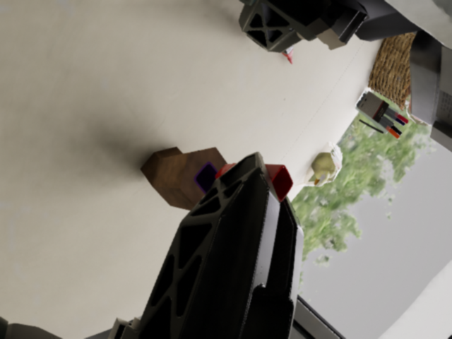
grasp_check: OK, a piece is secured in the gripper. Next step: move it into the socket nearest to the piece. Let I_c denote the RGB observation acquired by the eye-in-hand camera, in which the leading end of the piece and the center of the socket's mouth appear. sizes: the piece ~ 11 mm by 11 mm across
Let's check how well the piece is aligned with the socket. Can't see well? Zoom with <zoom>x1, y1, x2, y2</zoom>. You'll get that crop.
<zoom>170, 100, 300, 230</zoom>
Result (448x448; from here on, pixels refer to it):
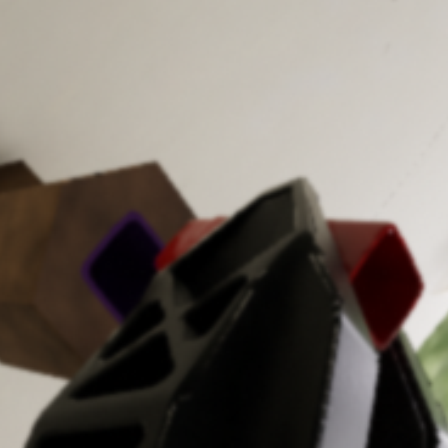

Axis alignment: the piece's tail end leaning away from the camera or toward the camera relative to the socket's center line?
toward

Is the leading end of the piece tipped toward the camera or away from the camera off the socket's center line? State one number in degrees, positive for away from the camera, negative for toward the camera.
3

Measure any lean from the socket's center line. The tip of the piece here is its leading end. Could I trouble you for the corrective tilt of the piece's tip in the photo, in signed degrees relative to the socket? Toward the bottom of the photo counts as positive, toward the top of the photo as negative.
+5°

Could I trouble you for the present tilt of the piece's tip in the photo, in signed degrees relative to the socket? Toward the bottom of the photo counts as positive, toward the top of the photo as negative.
-5°

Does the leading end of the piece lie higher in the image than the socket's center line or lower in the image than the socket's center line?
higher

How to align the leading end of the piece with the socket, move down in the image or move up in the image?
down

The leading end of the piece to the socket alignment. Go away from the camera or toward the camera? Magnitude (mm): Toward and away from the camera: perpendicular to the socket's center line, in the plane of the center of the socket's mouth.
toward, 1.5 mm
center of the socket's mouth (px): x=133, y=271
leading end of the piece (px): x=188, y=264
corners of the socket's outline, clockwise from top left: x=133, y=213, x=178, y=272, x=132, y=330, x=83, y=271
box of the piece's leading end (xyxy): [146, 213, 227, 314]
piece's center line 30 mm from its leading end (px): x=351, y=283
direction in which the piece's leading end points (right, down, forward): [-0.60, -0.04, 0.80]
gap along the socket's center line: 11.3 mm
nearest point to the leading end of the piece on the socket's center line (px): x=180, y=271
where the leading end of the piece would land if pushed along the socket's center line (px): x=140, y=264
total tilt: 6°
